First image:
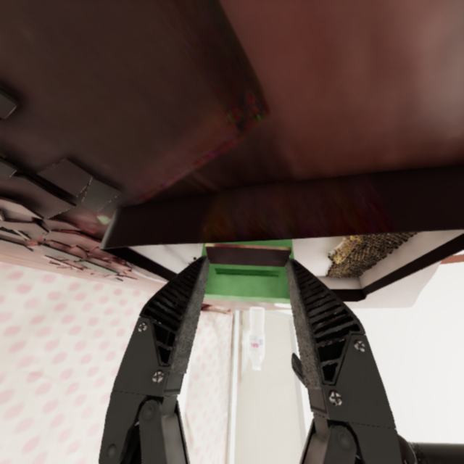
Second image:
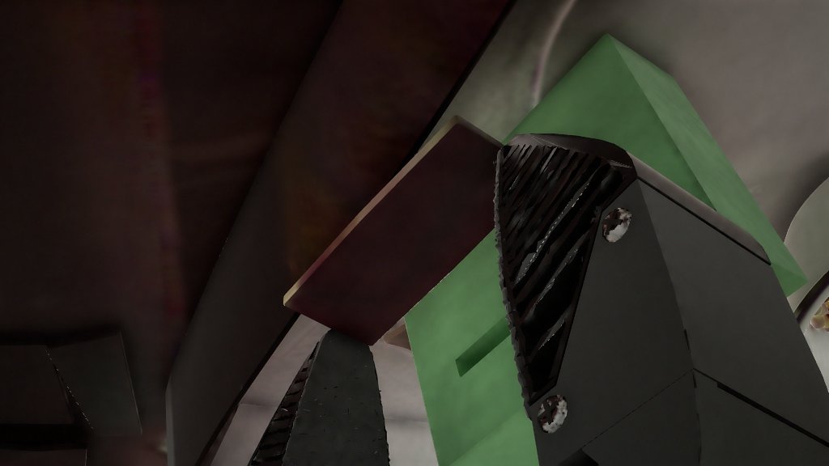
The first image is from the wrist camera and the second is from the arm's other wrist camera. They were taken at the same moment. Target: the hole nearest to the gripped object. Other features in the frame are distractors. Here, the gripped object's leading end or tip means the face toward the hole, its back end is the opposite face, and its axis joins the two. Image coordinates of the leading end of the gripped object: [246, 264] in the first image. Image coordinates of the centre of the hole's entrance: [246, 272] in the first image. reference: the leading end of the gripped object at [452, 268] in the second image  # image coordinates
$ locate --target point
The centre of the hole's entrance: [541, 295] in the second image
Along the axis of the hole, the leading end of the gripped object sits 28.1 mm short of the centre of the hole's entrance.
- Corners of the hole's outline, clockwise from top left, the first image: [214, 268], [280, 270], [281, 276], [213, 273]
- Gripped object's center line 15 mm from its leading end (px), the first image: [246, 253]

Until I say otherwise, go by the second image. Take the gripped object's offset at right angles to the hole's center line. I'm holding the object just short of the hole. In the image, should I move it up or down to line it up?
up

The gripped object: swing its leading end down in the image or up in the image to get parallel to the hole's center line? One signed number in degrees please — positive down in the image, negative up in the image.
-7

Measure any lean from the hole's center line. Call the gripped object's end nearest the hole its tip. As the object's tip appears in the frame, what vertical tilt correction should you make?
Tip tilted up
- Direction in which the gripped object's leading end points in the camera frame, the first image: [0.05, 0.65, 0.76]
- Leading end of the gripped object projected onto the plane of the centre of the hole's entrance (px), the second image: [544, 303]

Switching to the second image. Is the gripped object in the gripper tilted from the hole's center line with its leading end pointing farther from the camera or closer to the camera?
Closer

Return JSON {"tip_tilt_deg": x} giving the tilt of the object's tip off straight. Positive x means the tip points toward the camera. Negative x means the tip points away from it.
{"tip_tilt_deg": 8}
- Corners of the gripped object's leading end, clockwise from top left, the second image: [372, 339], [545, 176], [547, 184], [372, 347]

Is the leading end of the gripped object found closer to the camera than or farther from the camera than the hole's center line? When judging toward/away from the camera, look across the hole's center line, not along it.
Closer
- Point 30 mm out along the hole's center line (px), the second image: [443, 258]
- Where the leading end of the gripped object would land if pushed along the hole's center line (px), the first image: [246, 274]
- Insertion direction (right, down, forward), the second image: [0.78, 0.31, 0.55]
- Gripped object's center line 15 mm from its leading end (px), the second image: [395, 237]
